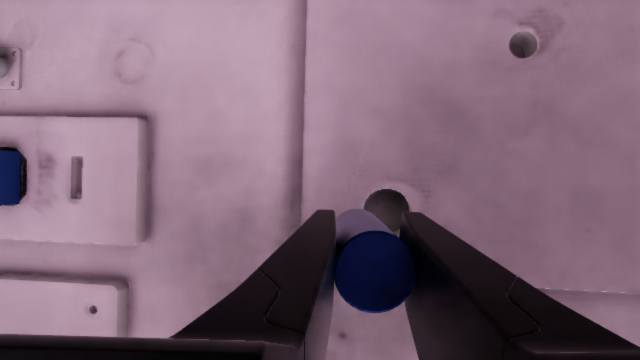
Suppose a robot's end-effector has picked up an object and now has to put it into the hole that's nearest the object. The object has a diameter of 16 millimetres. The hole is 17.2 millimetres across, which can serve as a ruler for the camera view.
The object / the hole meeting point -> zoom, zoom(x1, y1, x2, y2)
zoom(260, 140, 430, 310)
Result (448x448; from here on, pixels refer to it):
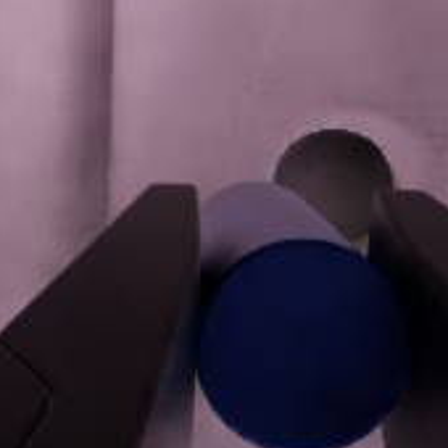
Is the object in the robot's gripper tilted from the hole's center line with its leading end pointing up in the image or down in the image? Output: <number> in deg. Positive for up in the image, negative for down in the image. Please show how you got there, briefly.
Leading end at [254, 251]
50 mm back along its center line: [303, 348]
If it were straight, that would be at [221, 332]
The difference has a component of 14.9 px down in the image
At about 13.74 px/mm, that's 14.9 / 13.74 = 1.1 mm
Its rear end leans asin(1.1 / 50) = 1° that way, so its leading end points up in the image
Answer: 1
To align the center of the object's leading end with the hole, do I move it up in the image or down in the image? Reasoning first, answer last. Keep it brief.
Leading end at [254, 251], hole at [334, 192]
Gap along the axis ≈ 28.6 mm
Pushed straight in, it lands at [264, 226]
Its miss has a component of 34.9 px down in the image
Scale that way ≈ 7.46 px/mm
Offset = 34.9 / 7.46 = 4.7 mm
Answer: Up
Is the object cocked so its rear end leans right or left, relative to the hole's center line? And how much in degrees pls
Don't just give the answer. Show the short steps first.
Leading end at [254, 251]
50 mm back along its center line: [303, 348]
If it were straight, that would be at [221, 332]
The difference has a component of 81.8 px right
At about 13.78 px/mm, that's 81.8 / 13.78 = 5.9 mm
Its rear end leans asin(5.9 / 50) = 7° that way, so its leading end points left
Answer: Right, 7°
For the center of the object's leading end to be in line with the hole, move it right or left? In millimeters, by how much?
Right, 9.3 mm
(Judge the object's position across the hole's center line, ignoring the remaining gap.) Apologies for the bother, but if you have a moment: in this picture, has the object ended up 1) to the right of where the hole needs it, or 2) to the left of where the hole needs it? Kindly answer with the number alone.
2
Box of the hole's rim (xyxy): [269, 127, 399, 256]
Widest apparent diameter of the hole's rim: 131 px
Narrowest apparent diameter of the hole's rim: 128 px
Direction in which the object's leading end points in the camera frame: [0.00, -0.03, 1.00]
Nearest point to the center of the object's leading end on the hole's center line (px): [337, 211]
